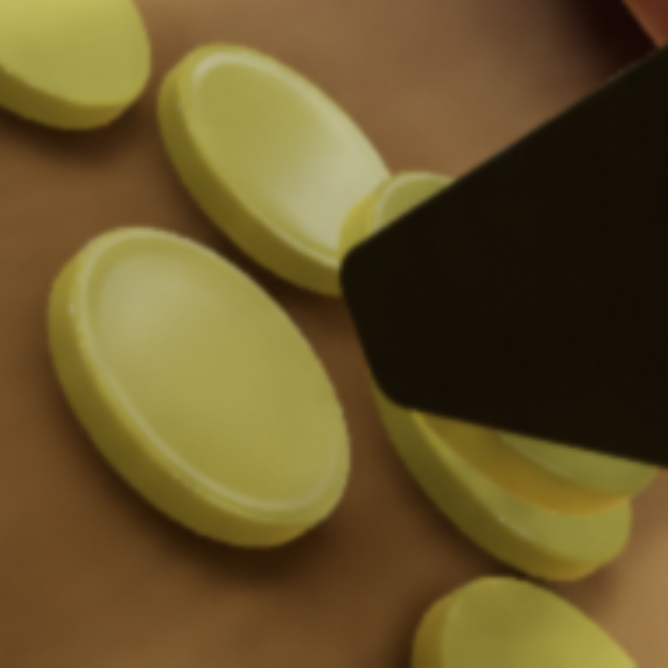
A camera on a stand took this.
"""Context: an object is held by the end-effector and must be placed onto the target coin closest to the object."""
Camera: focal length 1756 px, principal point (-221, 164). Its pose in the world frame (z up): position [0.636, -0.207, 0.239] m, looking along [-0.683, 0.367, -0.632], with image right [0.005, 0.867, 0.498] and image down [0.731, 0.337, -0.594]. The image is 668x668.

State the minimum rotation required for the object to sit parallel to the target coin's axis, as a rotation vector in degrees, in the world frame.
[0, 0, 0]
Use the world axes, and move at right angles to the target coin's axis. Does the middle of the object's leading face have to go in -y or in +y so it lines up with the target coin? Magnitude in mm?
-y, 10.8 mm
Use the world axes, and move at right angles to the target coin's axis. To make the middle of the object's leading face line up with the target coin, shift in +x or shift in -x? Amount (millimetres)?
-x, 5.0 mm
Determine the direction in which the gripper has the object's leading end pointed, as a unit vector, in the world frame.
[0.00, 0.01, -1.00]
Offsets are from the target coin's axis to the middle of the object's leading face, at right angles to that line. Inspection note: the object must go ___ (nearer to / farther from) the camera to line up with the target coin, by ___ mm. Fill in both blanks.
Nearer to, 4.9 mm
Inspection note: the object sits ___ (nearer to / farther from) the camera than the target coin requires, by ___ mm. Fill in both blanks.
Farther from, 4.9 mm
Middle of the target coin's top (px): (215, 367)
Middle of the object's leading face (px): (482, 349)
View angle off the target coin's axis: 56°
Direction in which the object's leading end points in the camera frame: [-0.49, 0.60, 0.63]
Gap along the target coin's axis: 16.5 mm
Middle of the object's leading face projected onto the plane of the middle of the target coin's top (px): (329, 456)
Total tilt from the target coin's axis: 0°
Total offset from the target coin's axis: 11.9 mm
